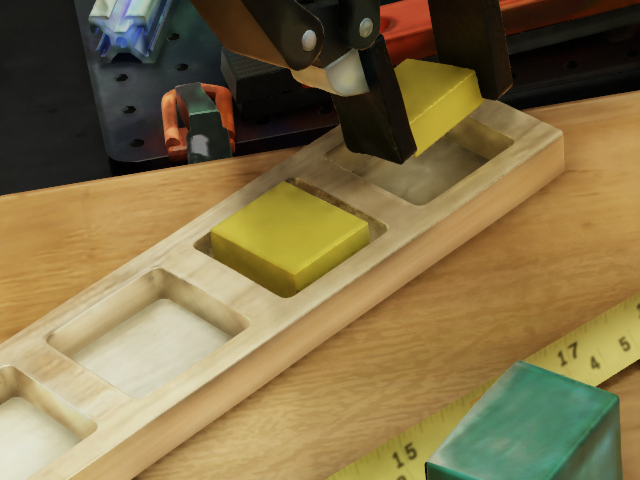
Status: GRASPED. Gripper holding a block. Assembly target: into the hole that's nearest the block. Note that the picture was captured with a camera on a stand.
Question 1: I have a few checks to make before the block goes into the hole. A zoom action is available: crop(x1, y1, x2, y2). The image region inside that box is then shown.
crop(260, 0, 610, 350)
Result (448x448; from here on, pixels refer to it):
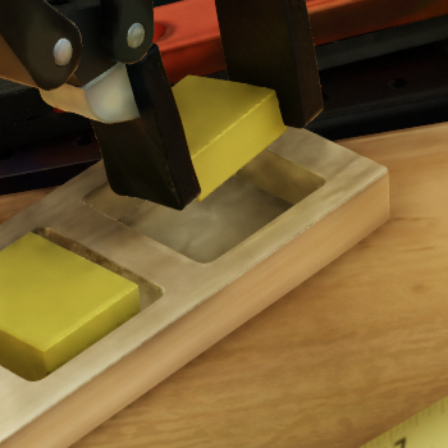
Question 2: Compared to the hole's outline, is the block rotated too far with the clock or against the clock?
against
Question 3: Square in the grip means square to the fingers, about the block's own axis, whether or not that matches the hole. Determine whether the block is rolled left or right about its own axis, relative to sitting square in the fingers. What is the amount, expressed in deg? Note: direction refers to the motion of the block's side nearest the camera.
6.8° right
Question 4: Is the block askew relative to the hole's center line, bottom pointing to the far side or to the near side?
near side
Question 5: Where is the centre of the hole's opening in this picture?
(204, 191)
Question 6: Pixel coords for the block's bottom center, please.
(199, 158)
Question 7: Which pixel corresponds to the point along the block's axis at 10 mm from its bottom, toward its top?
(188, 117)
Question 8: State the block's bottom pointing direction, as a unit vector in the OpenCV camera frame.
[0.25, 0.84, 0.48]
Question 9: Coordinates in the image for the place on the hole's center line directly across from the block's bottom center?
(201, 157)
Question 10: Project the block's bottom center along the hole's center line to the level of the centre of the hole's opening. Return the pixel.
(202, 191)
